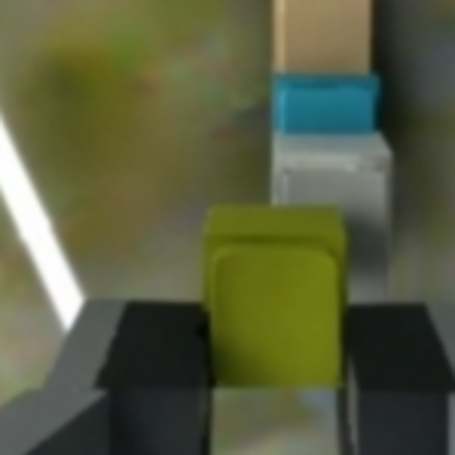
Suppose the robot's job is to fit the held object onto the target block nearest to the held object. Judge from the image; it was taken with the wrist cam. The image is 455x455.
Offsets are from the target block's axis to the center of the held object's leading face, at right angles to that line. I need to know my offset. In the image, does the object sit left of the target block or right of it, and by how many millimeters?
Left of it, 8.0 mm
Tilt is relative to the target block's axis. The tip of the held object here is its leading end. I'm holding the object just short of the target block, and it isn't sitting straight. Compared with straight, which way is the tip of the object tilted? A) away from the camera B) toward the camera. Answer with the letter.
A
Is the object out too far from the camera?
No
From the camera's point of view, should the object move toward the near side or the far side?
Toward the far side.
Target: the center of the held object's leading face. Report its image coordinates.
[274, 272]
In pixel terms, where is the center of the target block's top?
[335, 250]
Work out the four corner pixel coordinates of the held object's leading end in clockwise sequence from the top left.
[210, 205], [337, 204], [339, 341], [209, 341]
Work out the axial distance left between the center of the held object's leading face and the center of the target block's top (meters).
0.0055 m
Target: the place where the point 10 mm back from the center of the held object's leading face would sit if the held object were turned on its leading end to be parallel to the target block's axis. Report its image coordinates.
[276, 321]
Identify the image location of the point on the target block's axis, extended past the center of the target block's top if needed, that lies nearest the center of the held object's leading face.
[340, 272]
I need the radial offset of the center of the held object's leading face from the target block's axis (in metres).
0.0081 m
